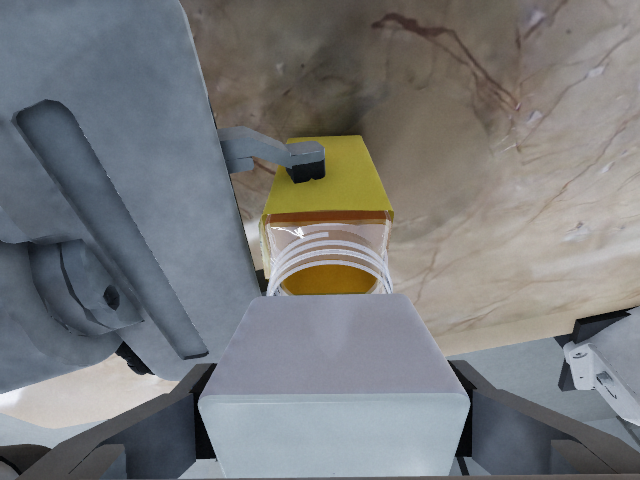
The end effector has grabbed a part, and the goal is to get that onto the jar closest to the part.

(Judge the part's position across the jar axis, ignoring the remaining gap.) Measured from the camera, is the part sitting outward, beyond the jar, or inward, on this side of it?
Outward
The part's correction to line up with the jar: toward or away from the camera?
Toward
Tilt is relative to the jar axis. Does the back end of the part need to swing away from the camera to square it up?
Yes
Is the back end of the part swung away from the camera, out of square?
No
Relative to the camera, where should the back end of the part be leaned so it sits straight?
Away from the camera
